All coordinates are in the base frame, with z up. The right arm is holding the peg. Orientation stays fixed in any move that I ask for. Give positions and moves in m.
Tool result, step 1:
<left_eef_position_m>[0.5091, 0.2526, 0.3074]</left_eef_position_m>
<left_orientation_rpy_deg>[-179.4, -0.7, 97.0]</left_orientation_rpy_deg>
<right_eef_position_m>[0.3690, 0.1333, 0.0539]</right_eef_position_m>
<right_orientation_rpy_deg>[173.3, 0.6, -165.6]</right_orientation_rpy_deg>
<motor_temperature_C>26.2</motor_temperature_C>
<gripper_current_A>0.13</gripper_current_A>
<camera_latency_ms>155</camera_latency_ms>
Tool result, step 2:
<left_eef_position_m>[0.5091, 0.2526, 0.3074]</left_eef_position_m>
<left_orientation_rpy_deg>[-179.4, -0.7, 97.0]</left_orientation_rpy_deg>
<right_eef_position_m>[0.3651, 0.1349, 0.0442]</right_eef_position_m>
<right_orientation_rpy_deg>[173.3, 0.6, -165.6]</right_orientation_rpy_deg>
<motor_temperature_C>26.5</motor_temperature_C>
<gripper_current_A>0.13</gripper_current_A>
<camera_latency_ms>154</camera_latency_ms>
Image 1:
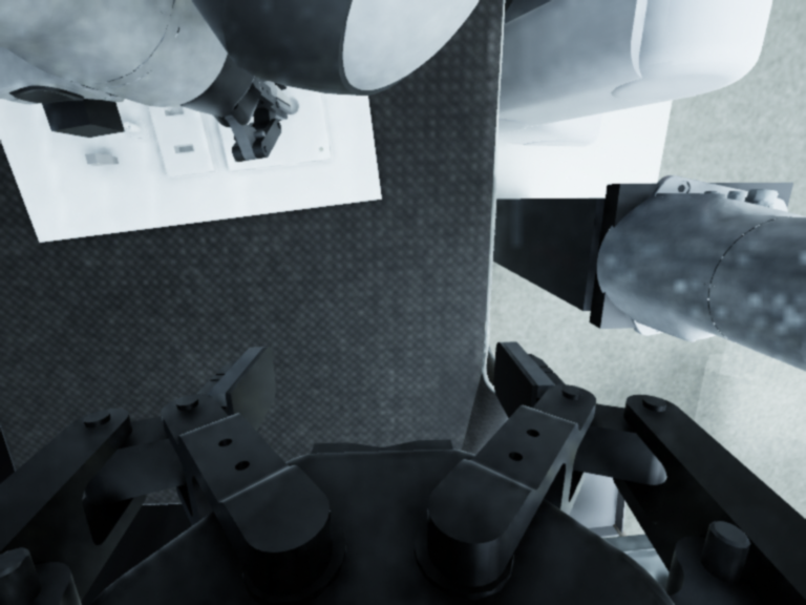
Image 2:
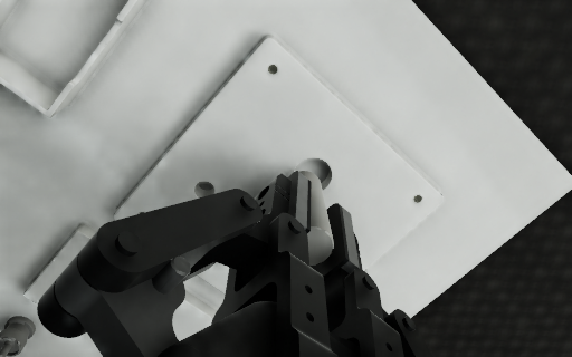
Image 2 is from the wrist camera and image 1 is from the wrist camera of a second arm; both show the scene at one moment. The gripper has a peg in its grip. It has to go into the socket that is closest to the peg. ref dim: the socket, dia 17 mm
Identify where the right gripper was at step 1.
[0.3690, 0.1333, 0.0539]

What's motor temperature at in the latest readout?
26.5 C
